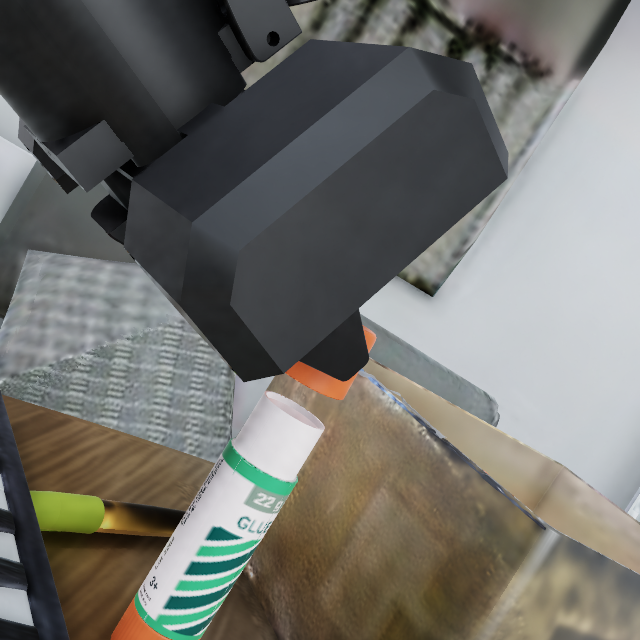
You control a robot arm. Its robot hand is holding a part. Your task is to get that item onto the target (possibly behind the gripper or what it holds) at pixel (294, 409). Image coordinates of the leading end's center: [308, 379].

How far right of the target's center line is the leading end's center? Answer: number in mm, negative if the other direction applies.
-1.4
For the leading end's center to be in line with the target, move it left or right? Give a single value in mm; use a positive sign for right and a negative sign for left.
1.4
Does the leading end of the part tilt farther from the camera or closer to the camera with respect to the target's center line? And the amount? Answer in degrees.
0 degrees
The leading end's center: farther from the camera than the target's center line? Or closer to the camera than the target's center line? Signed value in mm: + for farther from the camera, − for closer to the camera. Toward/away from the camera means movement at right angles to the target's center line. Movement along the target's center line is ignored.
-0.8
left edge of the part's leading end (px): [273, 360]
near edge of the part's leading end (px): [304, 385]
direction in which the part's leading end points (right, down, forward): [-0.48, 0.87, 0.08]
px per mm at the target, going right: 3.1
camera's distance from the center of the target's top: 24.2 cm
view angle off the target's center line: 79 degrees
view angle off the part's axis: 81 degrees
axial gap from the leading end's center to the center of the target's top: 10.7 mm
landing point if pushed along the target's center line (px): [290, 407]
